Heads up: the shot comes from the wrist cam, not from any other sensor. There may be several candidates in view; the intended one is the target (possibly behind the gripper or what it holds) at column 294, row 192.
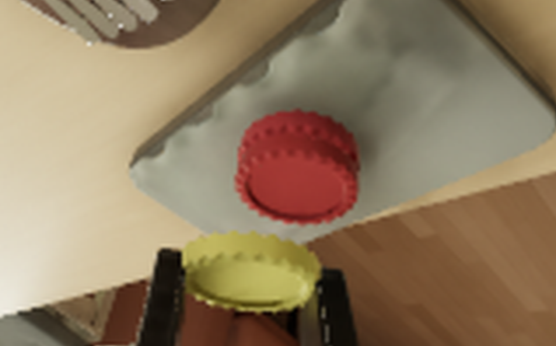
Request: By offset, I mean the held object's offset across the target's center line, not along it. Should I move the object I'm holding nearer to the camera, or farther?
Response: I should move it farther.
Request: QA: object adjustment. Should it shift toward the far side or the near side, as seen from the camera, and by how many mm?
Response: Far side, 3.9 mm
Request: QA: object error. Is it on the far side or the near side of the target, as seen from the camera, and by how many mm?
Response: Near side, 3.9 mm
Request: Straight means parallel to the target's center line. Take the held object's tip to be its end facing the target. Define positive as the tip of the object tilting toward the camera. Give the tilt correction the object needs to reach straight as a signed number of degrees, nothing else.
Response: -5
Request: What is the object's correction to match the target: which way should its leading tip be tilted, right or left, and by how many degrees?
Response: Right, 5 degrees
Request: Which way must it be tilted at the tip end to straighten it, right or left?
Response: right
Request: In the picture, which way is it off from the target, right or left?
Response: left
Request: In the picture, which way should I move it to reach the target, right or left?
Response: right
